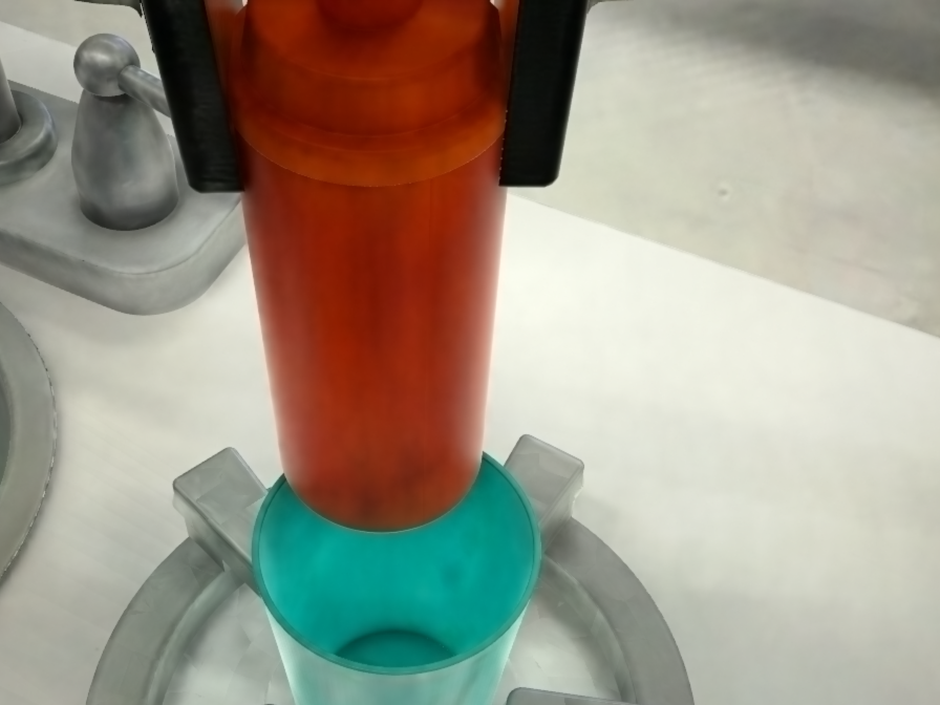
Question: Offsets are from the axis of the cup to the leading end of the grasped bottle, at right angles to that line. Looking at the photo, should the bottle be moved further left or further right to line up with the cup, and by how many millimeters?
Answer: Further right, 2.8 mm
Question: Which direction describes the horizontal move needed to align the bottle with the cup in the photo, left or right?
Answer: Right
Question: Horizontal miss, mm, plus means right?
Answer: -2.8 mm
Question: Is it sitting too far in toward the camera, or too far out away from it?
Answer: Too far out away from it
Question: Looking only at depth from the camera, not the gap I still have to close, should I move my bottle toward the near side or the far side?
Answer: Toward the near side.
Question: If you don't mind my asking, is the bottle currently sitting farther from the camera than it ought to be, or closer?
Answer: farther
